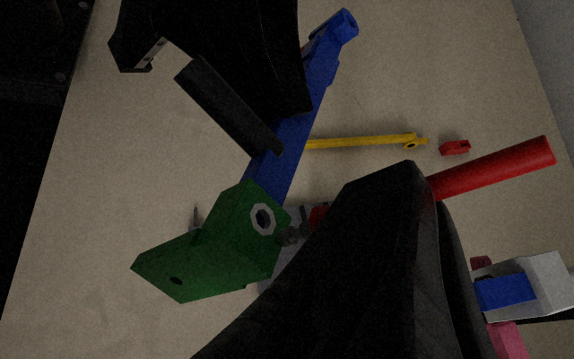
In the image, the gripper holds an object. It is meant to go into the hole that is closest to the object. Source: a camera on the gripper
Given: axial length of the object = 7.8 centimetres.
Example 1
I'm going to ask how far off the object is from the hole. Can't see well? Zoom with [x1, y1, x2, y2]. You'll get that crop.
[220, 170, 350, 300]
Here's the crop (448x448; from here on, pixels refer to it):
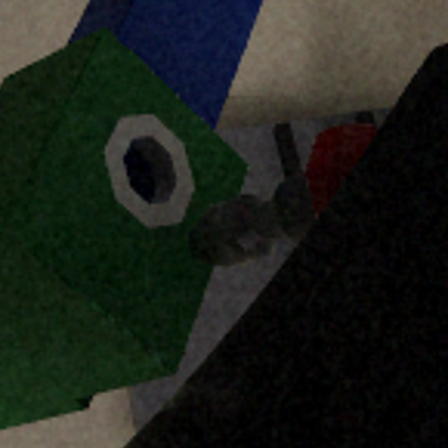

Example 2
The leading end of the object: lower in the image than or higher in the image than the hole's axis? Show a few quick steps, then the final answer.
Leading end at [197, 244], hole at [150, 170]
Gap along the axis ≈ 3.0 mm
Pushed straight in, it lands at [175, 251]
Its miss has a component of 85.5 px toward the bottom of the picture
Scale that way ≈ 10.44 px/mm
Offset = 85.5 / 10.44 = 8.2 mm
So: Lower

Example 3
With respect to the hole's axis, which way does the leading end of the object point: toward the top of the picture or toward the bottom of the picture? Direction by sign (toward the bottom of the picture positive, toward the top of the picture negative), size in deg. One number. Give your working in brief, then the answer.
Leading end at [197, 244]
10 mm back along its center line: [275, 218]
If it were straight, that would be at [275, 219]
The difference has a component of 0.5 px toward the top of the picture
At about 11.25 px/mm, that's 0.5 / 11.25 = 0.0 mm
Its back end leans asin(0.0 / 10) = 0° that way
So: 0

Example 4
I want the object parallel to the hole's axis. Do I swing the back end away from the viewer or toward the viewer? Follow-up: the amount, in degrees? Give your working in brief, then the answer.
Leading end at [197, 244]
10 mm back along its center line: [275, 218]
If it were straight, that would be at [275, 219]
The difference has a component of 0.1 px away from the viewer
At about 7.03 px/mm, that's 0.1 / 7.03 = 0.0 mm
Its back end leans asin(0.0 / 10) = 0° that way
So: 0°
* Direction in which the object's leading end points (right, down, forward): [-0.72, 0.33, 0.61]
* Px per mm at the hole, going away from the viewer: 7.2
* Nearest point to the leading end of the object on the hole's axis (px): [171, 162]
